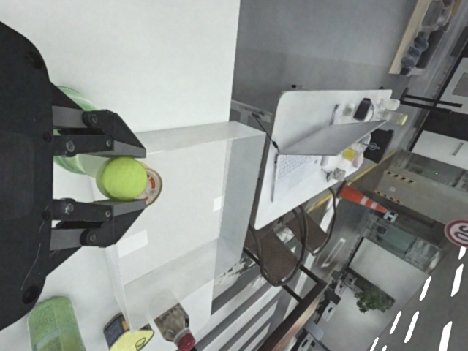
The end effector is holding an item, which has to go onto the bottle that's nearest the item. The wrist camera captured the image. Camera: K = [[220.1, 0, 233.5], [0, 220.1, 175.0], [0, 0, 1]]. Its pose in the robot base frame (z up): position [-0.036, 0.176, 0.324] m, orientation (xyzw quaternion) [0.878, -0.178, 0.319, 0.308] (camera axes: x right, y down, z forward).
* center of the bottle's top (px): [102, 163]
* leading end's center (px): [119, 178]
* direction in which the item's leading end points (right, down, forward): [-0.74, 0.01, 0.68]
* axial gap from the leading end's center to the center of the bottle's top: 26.8 mm
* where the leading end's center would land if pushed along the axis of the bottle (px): [107, 163]
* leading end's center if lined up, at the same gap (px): [114, 179]
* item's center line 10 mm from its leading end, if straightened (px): [125, 185]
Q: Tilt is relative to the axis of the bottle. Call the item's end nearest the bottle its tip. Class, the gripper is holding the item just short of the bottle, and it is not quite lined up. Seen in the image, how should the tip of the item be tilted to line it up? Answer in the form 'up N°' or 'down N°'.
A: up 23.6°
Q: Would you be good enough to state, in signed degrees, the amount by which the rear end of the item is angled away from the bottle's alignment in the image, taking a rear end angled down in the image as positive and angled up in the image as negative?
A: -23.6°
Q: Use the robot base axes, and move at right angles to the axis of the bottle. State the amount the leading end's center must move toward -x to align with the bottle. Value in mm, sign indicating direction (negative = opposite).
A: 3.1
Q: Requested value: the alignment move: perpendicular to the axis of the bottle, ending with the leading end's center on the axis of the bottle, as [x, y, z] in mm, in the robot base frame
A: [-3.1, 1.9, 0.0]
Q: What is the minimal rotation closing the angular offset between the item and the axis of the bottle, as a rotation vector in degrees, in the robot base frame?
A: [22, -14, 0]
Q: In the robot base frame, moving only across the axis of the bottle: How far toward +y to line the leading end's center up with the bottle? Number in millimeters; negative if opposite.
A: 1.9
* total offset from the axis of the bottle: 3.6 mm
